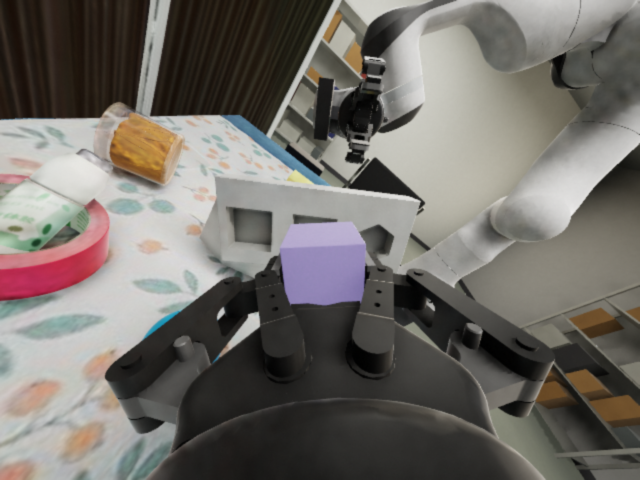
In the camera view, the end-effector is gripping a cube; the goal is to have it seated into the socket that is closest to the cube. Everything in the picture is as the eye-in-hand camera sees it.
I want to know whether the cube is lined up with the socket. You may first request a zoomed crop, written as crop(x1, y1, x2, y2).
crop(250, 160, 420, 330)
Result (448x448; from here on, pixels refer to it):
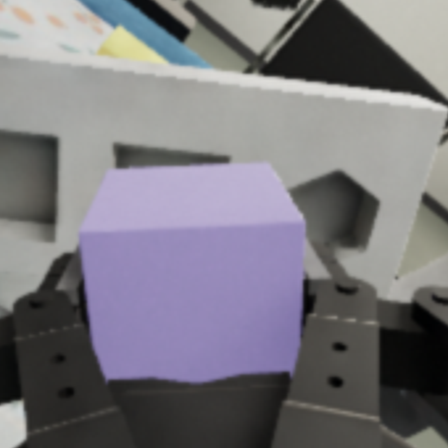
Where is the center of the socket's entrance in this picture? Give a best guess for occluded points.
(166, 204)
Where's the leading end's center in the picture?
(191, 239)
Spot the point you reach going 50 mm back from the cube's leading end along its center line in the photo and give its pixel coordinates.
(195, 324)
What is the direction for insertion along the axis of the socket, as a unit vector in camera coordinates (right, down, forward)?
[-0.01, -0.39, 0.92]
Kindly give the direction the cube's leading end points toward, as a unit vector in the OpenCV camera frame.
[-0.01, -0.35, 0.94]
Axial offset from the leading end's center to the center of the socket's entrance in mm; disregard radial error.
Unclear at this size: probably 58 to 82 mm. A closer look would help.
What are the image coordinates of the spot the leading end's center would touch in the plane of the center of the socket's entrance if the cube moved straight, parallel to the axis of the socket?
(187, 177)
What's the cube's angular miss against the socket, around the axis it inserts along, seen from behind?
9 degrees counterclockwise
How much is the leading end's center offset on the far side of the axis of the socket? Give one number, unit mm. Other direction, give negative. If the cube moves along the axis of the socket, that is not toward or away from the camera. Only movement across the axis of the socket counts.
-13
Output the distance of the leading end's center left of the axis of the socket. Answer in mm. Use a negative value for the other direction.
-10
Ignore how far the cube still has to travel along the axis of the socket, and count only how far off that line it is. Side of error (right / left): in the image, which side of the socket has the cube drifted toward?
Right
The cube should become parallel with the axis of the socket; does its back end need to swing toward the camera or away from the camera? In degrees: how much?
Away, 2°
